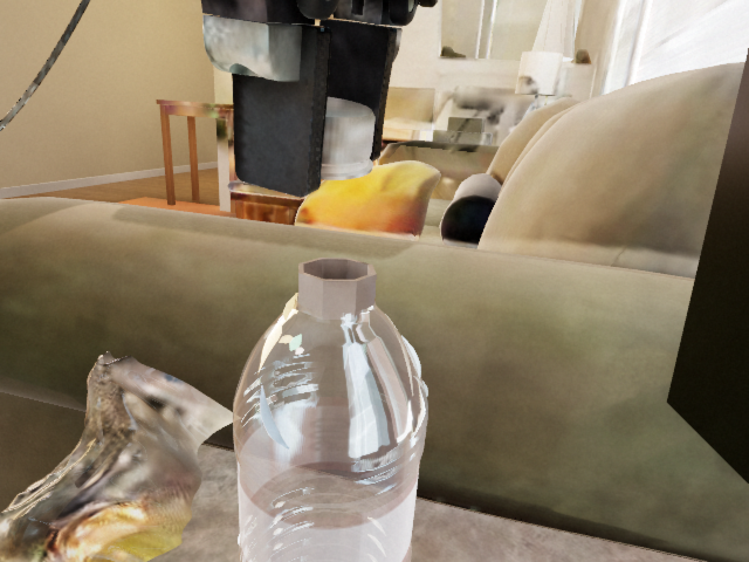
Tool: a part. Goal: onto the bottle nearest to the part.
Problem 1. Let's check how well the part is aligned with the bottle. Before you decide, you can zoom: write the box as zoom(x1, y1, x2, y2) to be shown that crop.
zoom(180, 100, 400, 320)
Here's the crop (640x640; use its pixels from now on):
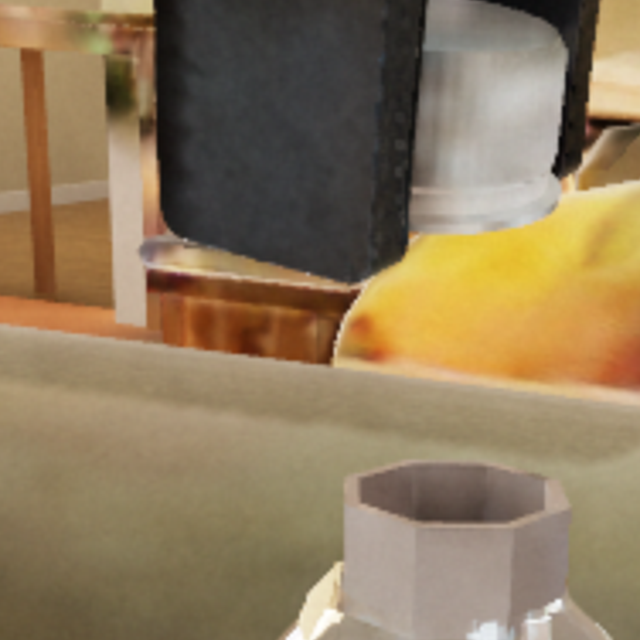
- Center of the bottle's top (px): (456, 491)
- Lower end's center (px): (404, 183)
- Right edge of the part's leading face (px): (559, 198)
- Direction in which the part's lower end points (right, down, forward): [-0.12, 0.86, 0.50]
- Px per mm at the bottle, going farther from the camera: 2.9
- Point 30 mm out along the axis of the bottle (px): (467, 196)
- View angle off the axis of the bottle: 72°
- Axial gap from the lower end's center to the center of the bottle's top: 30.7 mm
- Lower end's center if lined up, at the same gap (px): (467, 188)
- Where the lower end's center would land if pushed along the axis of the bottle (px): (397, 483)

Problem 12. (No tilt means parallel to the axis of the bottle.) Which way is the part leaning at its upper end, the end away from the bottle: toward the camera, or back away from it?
Toward the camera

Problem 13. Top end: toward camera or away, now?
toward

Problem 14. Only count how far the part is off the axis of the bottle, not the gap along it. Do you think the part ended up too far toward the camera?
No
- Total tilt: 12°
